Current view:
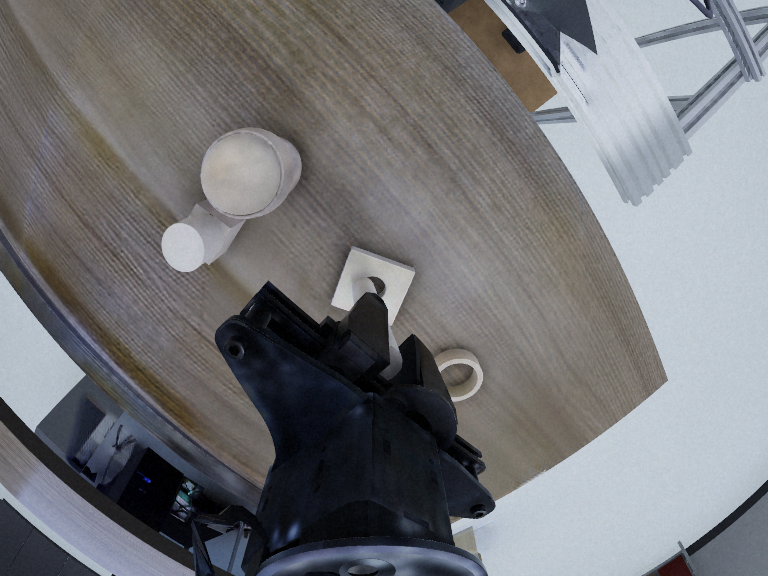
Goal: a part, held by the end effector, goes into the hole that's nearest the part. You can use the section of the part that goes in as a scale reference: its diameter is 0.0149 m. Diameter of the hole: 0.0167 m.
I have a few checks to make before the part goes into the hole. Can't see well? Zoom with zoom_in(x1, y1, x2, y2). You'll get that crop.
zoom_in(310, 230, 410, 330)
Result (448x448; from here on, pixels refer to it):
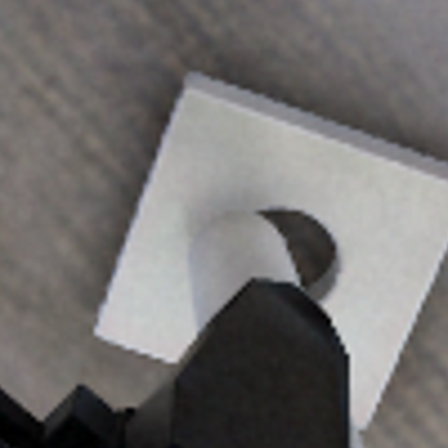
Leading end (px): [237, 259]
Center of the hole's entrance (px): [281, 263]
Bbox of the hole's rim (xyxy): [224, 210, 338, 315]
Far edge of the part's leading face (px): [234, 308]
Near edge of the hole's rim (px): [285, 209]
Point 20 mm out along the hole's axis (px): [279, 317]
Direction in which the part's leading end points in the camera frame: [-0.13, -0.23, 0.96]
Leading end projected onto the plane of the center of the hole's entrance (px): [238, 251]
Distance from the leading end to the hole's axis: 6.7 mm
